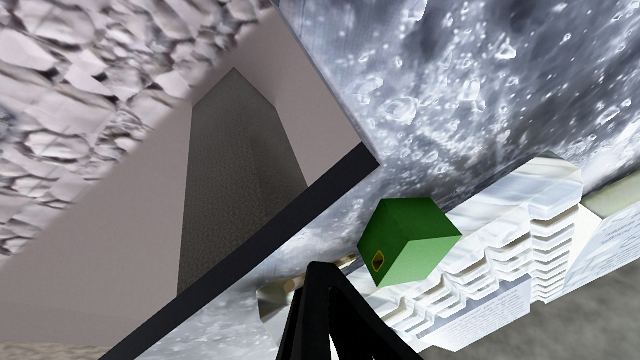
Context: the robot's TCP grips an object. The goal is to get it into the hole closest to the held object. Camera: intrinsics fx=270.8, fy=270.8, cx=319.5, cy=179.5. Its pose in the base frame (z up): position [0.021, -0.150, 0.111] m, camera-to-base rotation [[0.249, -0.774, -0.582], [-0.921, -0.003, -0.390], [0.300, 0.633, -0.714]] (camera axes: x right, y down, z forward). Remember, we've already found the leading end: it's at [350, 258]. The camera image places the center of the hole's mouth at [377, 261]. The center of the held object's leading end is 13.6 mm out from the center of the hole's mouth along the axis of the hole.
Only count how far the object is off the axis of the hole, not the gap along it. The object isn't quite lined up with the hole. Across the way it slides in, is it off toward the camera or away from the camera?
away
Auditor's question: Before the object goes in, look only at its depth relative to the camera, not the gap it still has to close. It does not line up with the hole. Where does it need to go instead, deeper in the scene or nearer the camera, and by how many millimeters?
Nearer the camera, 5.9 mm
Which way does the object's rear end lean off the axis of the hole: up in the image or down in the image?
down
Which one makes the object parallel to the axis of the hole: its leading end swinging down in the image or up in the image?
down
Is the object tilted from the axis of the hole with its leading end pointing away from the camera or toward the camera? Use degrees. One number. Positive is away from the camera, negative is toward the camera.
20
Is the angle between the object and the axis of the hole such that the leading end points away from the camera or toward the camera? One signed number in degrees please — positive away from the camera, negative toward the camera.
20
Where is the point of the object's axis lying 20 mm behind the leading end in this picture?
[325, 269]
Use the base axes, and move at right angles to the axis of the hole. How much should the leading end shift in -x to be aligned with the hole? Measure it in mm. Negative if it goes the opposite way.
-3.3
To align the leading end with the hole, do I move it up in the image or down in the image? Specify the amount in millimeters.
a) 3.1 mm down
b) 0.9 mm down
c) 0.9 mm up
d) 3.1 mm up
a
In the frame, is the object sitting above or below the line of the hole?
Above
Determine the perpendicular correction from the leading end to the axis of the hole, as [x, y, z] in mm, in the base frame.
[3.3, 0.0, 5.7]
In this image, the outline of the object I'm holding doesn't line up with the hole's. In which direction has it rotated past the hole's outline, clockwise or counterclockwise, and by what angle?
Clockwise, 10°.
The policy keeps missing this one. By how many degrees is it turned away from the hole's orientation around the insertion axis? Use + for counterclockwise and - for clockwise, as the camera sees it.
-10°
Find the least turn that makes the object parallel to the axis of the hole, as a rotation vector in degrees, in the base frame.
[-20, 0, 11]
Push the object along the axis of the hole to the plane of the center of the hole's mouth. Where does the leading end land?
[371, 256]
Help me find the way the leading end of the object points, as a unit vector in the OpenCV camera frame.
[0.70, -0.07, 0.71]
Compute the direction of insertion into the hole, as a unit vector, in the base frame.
[0.00, -1.00, 0.00]
